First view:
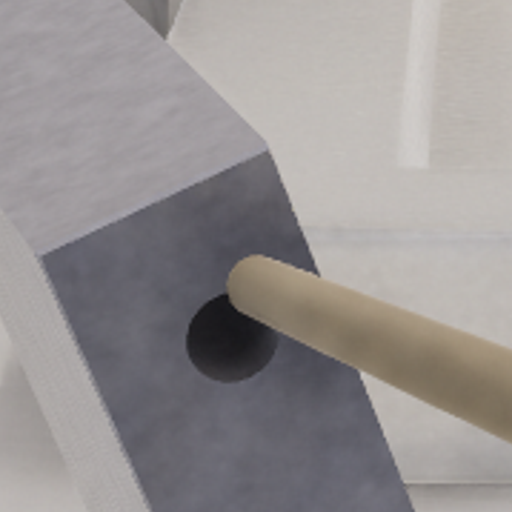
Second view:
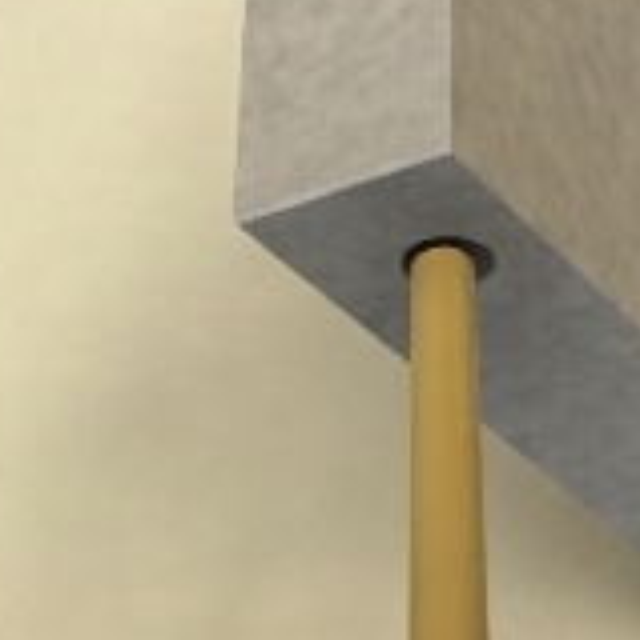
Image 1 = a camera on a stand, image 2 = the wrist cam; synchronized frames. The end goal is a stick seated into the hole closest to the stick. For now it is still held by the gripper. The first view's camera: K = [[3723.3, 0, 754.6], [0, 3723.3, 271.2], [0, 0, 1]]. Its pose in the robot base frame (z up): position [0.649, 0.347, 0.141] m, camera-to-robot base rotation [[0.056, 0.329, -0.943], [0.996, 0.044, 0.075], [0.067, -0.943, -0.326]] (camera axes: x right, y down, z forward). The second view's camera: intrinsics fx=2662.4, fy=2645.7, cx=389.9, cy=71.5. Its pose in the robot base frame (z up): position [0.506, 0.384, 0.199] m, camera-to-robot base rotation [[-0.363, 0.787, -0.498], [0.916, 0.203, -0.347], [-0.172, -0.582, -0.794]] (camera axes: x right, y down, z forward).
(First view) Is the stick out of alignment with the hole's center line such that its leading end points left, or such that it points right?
left
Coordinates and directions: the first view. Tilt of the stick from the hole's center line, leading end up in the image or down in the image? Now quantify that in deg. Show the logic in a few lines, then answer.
Leading end at [254, 285]
30 mm back along its center line: [439, 364]
If it were straight, that would be at [416, 466]
The difference has a component of 93.3 px up in the image
At about 17.07 px/mm, that's 93.3 / 17.07 = 5.5 mm
Its rear end leans asin(5.5 / 30) = 11° that way, so its leading end points down in the image
Final answer: down, 11°
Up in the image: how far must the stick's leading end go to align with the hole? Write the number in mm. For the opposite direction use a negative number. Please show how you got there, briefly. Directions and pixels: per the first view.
Leading end at [254, 285], hole at [233, 337]
Gap along the axis ≈ 3.0 mm
Pushed straight in, it lands at [240, 269]
Its miss has a component of 66.5 px up in the image
Scale that way ≈ 15.09 px/mm
Offset = 66.5 / 15.09 = 4.4 mm
Final answer: -4.4
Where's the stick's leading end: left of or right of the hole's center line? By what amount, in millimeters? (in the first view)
right, 0.7 mm
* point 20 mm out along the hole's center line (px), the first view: [333, 455]
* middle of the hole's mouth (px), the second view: [448, 262]
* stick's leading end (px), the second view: [442, 265]
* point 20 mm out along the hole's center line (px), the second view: [448, 553]
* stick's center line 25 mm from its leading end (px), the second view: [448, 606]
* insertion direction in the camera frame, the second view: [0.01, -0.81, 0.59]
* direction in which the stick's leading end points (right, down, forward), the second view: [0.00, -0.68, 0.73]
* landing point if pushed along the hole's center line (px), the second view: [442, 224]
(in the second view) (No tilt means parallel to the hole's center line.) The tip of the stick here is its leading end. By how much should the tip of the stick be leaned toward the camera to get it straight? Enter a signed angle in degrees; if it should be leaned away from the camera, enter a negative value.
11°
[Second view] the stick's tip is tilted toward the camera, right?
no
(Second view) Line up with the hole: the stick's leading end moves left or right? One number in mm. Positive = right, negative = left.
0.3
